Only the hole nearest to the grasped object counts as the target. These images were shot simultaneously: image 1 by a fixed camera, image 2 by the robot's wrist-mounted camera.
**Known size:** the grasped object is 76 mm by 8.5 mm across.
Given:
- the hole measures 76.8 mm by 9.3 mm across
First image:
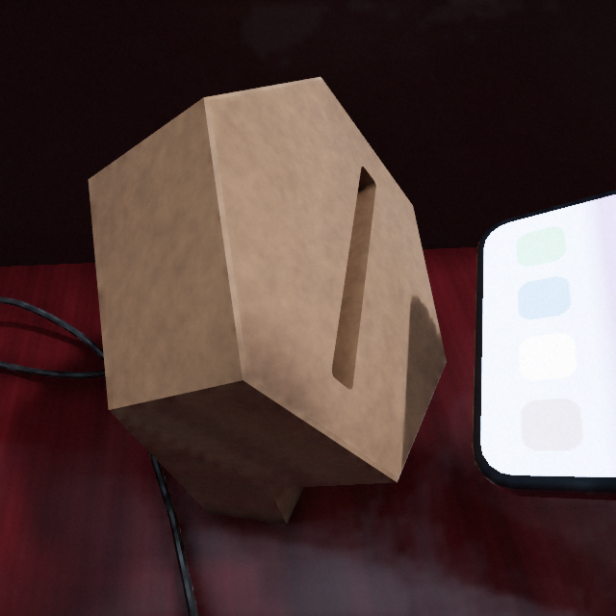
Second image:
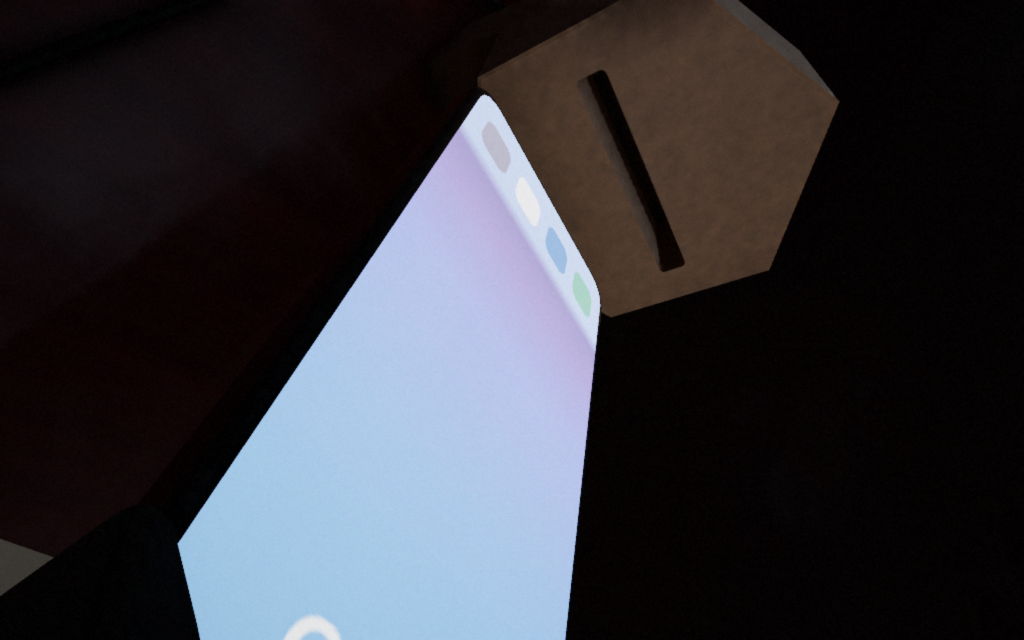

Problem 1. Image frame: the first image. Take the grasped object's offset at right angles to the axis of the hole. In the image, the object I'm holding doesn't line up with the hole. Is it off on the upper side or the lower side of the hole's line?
lower

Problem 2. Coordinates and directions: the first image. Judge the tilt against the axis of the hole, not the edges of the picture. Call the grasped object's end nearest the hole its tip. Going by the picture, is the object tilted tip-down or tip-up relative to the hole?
tip-up

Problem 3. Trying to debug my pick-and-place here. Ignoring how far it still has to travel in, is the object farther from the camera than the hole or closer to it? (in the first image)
Farther

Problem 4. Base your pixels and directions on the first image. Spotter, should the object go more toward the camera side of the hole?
Yes

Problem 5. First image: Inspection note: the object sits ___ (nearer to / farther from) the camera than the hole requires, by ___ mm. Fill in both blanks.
Farther from, 5.9 mm
